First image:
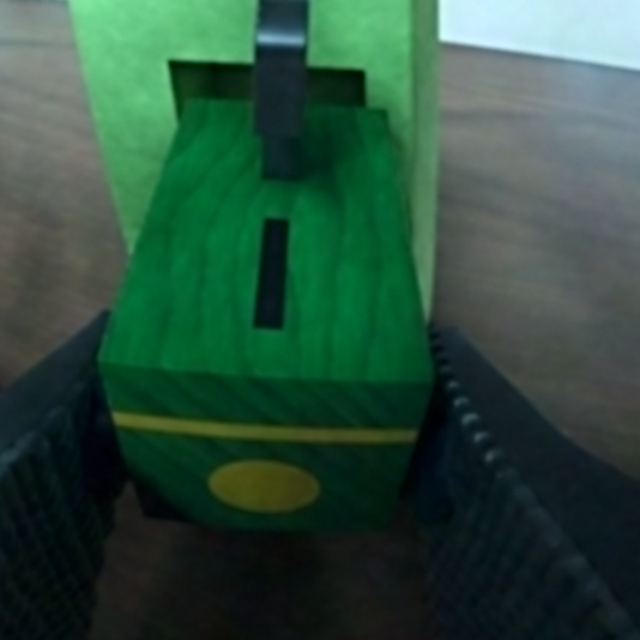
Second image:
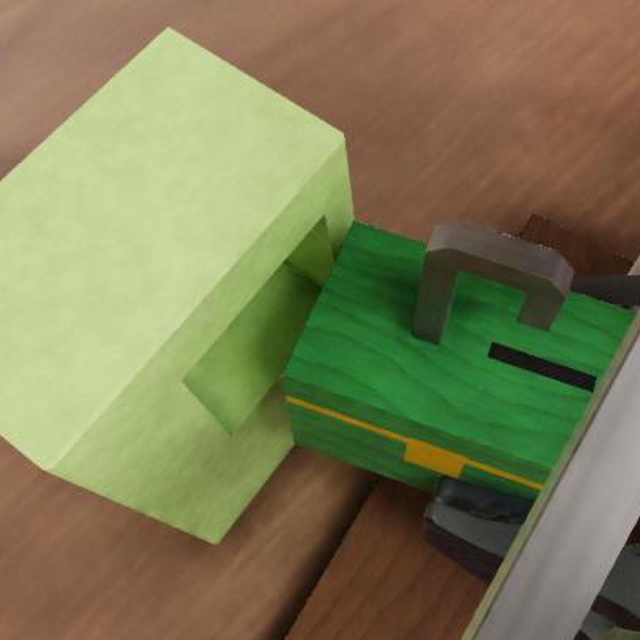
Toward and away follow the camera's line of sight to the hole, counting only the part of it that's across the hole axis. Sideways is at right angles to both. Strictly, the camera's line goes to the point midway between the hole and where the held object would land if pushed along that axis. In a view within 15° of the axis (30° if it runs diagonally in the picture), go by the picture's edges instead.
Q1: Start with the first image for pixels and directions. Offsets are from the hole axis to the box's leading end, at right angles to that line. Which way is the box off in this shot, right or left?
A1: It's off to the right.
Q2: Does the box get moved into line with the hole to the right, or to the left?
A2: left
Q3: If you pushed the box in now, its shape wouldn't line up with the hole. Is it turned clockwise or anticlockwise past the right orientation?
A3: It's turned clockwise past it.
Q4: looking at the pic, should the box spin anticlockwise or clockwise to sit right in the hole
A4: anticlockwise
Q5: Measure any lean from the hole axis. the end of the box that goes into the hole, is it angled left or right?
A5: left
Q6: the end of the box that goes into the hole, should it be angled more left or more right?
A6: right
